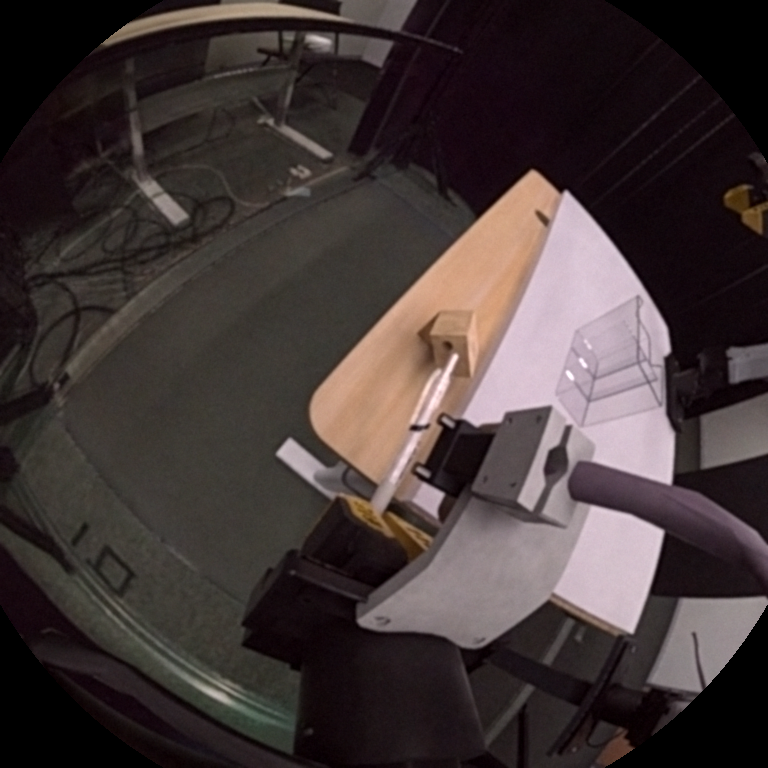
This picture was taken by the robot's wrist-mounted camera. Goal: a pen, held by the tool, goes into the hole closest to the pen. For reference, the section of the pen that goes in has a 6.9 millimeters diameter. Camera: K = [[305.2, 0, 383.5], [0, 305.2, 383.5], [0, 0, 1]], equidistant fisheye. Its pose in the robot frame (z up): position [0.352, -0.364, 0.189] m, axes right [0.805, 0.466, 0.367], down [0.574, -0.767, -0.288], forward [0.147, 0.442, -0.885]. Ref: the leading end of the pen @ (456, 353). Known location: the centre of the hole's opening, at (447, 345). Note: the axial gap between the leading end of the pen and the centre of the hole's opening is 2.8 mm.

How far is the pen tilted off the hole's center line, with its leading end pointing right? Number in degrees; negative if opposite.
6

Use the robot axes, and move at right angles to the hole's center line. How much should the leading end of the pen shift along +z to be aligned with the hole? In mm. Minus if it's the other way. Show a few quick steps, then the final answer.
Move right ≈ -7.6 mm, along [0.92, 0.09, 0.39]
Move farther from the camera ≈ -1.0 mm, along [0.40, -0.21, -0.89]
z: -7.6 × 0.39 + -1.0 × -0.89 = -2.1 mm
So: -2.1

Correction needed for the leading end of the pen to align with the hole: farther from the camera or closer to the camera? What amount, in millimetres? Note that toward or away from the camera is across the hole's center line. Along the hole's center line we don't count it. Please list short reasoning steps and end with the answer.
Leading end at (456, 353), hole at (447, 345)
Gap along the axis ≈ 2.8 mm
Pushed straight in, it lands at (457, 350)
Its miss has a component of 1.1 px farther from the camera
Scale that way ≈ 1.12 px/mm
Offset = 1.1 / 1.12 = 1.0 mm
So: Closer, 1.0 mm

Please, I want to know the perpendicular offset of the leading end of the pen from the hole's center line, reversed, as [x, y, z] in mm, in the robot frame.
[-7.3, -0.5, -2.0]

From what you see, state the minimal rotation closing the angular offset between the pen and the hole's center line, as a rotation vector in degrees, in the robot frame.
[-24, -1, -4]

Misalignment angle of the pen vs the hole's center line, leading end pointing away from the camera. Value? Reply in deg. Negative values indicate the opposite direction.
-24

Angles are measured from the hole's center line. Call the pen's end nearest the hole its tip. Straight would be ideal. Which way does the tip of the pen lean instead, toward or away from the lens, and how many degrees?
Toward the lens, 24°

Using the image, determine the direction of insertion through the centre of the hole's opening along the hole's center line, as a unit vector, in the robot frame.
[0.00, 0.97, -0.22]
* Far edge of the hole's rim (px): (445, 350)
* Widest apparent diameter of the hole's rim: 12 px
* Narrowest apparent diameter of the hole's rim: 9 px
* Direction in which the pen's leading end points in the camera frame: [0.47, -0.84, 0.25]
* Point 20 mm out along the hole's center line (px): (440, 364)
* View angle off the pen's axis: 64°
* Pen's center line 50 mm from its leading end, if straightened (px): (437, 407)
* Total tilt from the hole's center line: 24°
